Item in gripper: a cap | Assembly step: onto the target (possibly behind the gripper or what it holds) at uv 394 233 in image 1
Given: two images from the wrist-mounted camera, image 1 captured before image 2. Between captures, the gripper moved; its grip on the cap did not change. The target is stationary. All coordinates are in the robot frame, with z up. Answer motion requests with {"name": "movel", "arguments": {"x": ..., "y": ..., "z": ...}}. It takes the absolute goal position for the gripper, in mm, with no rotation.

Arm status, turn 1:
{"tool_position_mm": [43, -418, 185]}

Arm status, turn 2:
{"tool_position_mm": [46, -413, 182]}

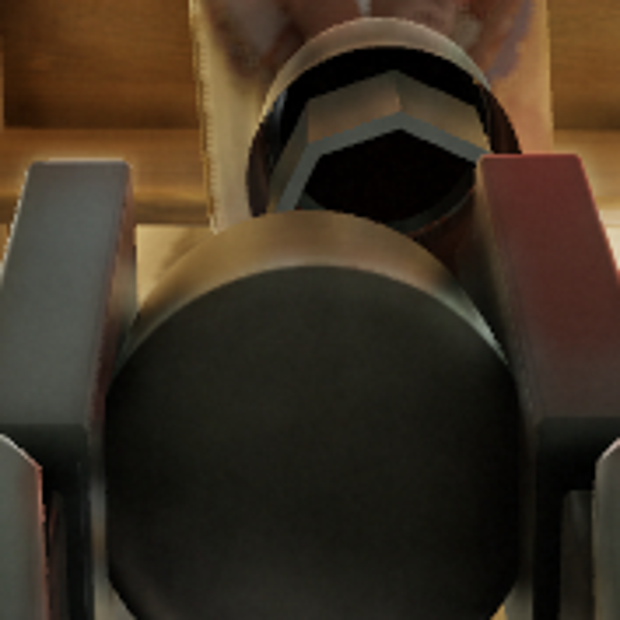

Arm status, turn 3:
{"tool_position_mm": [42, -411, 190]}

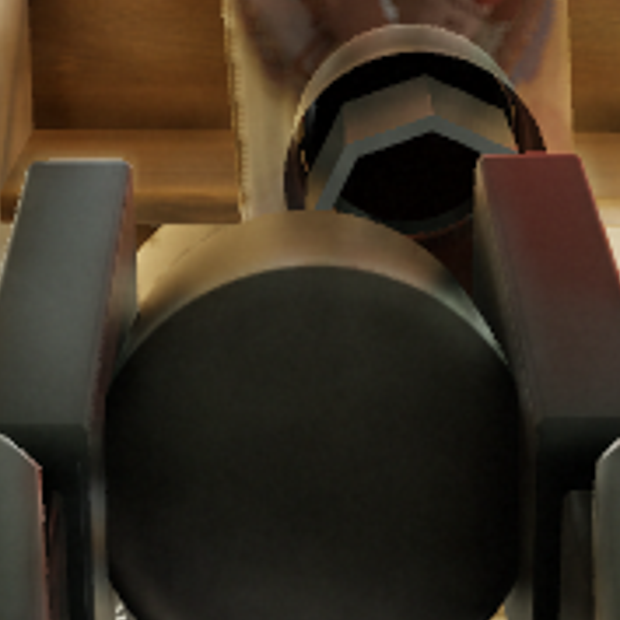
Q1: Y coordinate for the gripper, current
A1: -411
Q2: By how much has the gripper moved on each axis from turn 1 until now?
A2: [-1, 7, 5]
